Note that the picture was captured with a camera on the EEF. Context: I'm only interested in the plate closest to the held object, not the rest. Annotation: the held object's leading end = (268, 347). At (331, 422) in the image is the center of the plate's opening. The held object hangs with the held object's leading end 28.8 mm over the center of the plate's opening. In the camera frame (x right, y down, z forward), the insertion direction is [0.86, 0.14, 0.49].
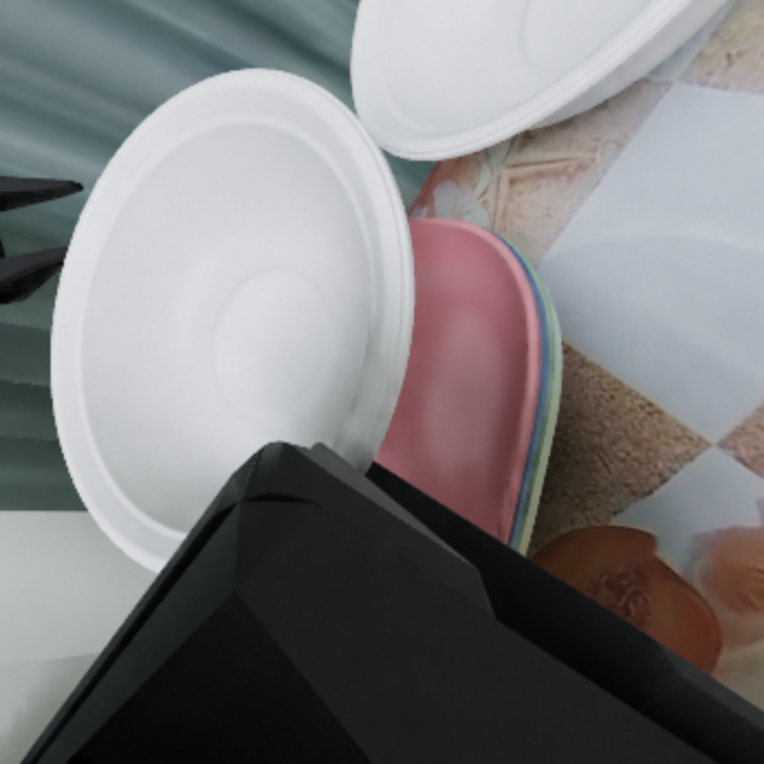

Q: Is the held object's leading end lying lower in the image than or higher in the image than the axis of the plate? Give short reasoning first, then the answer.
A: Leading end at (268, 347), plate at (331, 422)
Gap along the axis ≈ 28.8 mm
Pushed straight in, it lands at (333, 360)
Its miss has a component of 61.4 px up in the image
Scale that way ≈ 2.68 px/mm
Offset = 61.4 / 2.68 = 22.9 mm
=> Higher

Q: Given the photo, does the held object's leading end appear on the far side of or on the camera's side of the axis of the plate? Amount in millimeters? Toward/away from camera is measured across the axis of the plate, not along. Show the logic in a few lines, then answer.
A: Leading end at (268, 347), plate at (331, 422)
Gap along the axis ≈ 28.8 mm
Pushed straight in, it lands at (333, 360)
Its miss has a component of 8.4 px away from the camera
Scale that way ≈ 1.64 px/mm
Offset = 8.4 / 1.64 = 5.1 mm
=> Far side, 5.1 mm

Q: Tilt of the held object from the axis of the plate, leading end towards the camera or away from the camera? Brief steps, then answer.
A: If it were straight, the held object would be seen about 61° from end-on
It's seen about 40° from end-on
Its rear end leans 61 - 40 = 21° towards the camera, so its leading end points away from the camera
=> Away

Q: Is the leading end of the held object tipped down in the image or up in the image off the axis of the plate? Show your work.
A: Leading end at (268, 347)
30 mm back along its center line: (205, 334)
If it were straight, that would be at (187, 330)
The difference has a component of 2.7 px down in the image
At about 3.24 px/mm, that's 2.7 / 3.24 = 0.8 mm
Its rear end leans asin(0.8 / 30) = 2° that way, so its leading end points up in the image
=> Up

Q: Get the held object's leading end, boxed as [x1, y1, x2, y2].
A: [193, 235, 371, 459]

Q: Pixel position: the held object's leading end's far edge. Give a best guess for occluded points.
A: (193, 340)

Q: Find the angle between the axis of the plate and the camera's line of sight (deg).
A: 52 degrees
